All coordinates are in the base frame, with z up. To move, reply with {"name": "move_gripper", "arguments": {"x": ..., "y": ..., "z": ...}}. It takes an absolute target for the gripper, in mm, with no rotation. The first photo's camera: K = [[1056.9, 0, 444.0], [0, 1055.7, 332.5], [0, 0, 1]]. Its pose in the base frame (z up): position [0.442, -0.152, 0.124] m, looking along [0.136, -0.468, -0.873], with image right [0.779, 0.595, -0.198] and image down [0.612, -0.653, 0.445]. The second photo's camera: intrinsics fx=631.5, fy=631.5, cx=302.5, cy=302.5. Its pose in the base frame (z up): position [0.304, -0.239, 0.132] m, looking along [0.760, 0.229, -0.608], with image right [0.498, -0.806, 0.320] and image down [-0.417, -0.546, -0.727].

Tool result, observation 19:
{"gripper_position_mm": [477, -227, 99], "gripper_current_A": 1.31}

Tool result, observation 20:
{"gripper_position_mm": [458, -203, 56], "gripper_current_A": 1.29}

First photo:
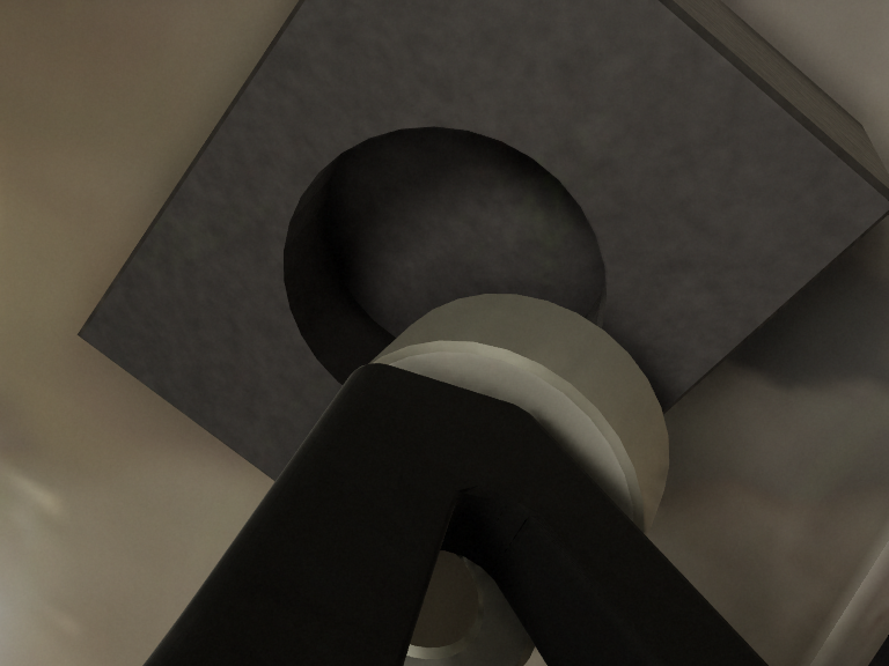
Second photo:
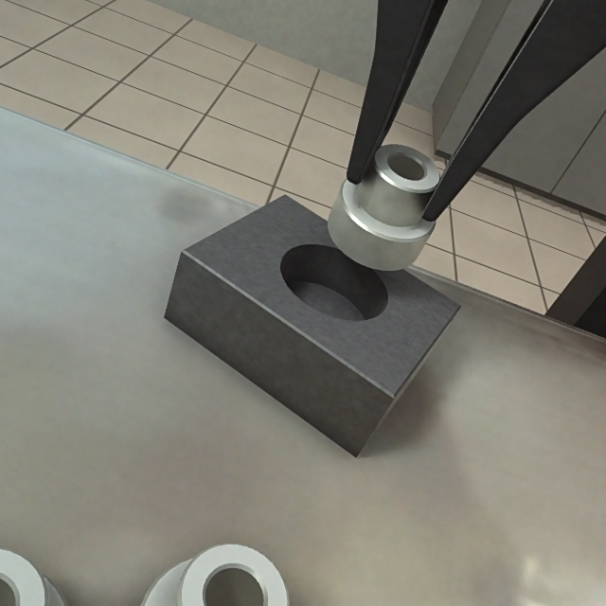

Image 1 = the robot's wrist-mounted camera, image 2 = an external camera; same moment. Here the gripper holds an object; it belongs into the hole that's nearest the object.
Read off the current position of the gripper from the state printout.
[458, -203, 56]
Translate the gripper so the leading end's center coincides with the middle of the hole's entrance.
{"name": "move_gripper", "arguments": {"x": 445, "y": -202, "z": 43}}
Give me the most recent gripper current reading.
1.29 A
